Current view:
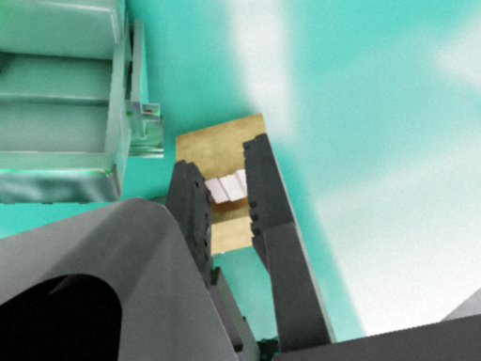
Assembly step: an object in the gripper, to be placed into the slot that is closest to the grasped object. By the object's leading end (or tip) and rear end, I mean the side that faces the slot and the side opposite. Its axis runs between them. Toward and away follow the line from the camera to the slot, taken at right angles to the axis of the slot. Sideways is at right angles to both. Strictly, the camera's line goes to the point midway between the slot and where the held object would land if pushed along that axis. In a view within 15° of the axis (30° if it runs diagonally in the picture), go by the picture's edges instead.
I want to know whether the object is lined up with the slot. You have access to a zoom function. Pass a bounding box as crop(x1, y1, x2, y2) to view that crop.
crop(180, 120, 340, 280)
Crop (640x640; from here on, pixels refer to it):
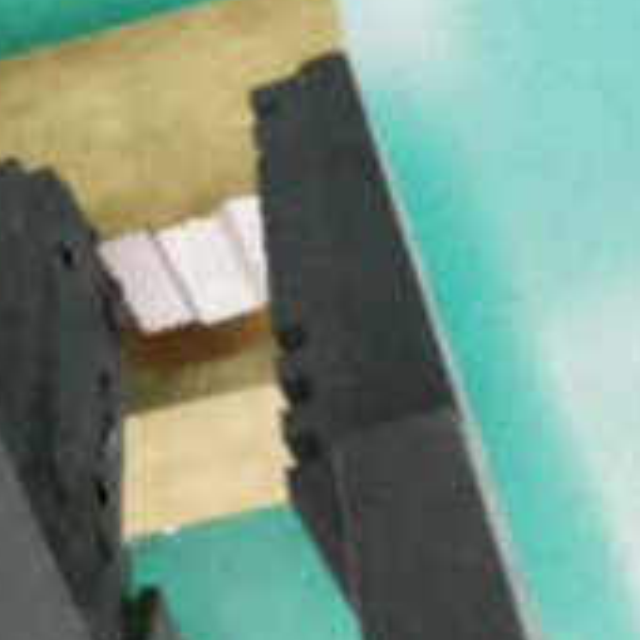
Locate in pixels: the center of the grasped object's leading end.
(241, 299)
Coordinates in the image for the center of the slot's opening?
(203, 320)
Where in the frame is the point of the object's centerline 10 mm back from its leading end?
(195, 210)
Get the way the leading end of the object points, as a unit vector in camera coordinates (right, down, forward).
[0.34, 0.70, 0.63]
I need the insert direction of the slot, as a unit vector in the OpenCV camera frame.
[0.25, 0.56, 0.79]
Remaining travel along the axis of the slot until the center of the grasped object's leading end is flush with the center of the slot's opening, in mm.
12.5 mm
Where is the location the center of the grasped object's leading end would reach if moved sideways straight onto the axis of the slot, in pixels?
(162, 244)
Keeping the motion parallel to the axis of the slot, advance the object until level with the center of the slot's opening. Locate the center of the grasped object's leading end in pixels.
(277, 374)
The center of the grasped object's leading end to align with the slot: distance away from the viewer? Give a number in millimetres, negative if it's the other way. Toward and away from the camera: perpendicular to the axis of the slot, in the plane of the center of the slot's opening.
+8.7
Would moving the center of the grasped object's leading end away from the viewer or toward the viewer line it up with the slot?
away
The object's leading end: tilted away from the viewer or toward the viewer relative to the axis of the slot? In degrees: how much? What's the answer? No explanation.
13.6° toward
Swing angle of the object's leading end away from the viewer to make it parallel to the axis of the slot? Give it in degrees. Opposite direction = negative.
+13.6
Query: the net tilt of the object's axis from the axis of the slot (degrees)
13.6
